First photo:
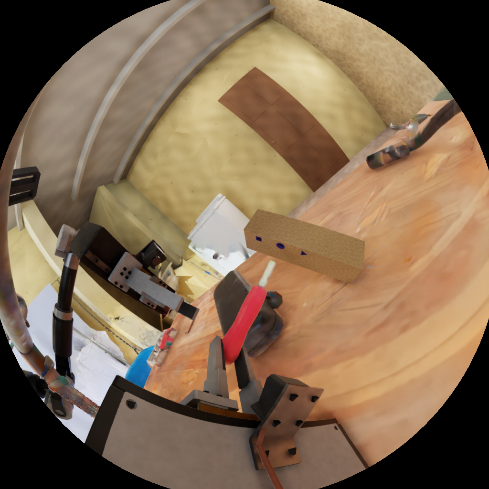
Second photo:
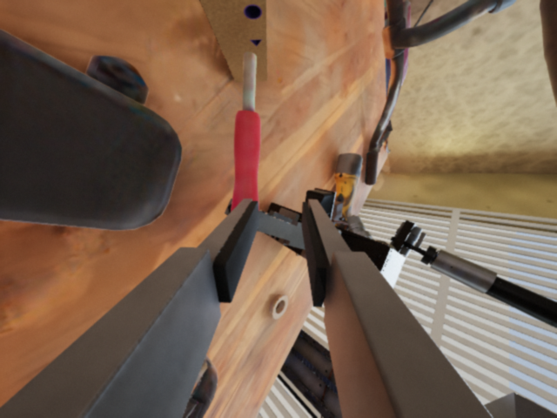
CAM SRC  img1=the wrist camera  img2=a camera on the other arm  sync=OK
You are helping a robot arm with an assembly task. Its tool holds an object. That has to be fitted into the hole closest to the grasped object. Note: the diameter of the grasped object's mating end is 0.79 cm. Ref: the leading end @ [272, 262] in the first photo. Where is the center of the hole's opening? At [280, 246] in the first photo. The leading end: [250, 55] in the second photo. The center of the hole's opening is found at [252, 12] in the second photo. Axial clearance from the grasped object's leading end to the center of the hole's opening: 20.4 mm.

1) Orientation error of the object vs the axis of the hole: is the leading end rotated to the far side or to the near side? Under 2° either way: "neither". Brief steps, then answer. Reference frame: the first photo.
If it were straight, the object would be seen about 60° from end-on
It's seen about 68° from end-on
Its rear end leans 68 - 60 = 8° to the far side, so its leading end points to the near side
=> near side

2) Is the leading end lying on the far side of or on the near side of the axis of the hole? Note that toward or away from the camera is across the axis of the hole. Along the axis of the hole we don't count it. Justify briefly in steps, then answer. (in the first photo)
The first photo: leading end at [272, 262], hole at [280, 246]
The second photo: leading end at [250, 55], hole at [252, 12]
Let g be the gap along the axis, d the offset away from the first photo's camera, and s the offset to the right in the first photo
s ≈ 0.1 mm
In the first photo it looks 18.8 mm out along the axis: 0.81 g + 0.58 d = 18.8
In the second photo it looks -3.7 mm across the axis (right is positive): -0.98 d - 0.2 s = -3.7
Solving: g = 20.5 mm, d = 3.8 mm
=> far side

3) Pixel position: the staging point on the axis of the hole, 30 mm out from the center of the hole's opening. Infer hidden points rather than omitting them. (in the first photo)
[269, 268]

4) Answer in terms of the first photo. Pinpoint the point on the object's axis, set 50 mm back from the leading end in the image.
[251, 305]

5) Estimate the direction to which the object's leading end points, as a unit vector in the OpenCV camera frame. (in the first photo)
[0.45, -0.80, 0.39]

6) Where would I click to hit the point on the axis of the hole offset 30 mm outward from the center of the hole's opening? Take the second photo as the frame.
[257, 74]

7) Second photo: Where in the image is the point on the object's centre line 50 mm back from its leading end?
[247, 144]

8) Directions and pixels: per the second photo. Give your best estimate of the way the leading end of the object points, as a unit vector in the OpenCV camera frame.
[0.08, -0.96, -0.27]

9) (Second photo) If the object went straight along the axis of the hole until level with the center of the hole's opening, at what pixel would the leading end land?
[246, 11]

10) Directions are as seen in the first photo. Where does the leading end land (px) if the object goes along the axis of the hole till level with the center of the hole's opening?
[279, 247]

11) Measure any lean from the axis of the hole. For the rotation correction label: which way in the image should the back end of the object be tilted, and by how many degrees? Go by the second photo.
Right, 8°

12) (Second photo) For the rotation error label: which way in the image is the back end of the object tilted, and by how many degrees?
Left, 8°
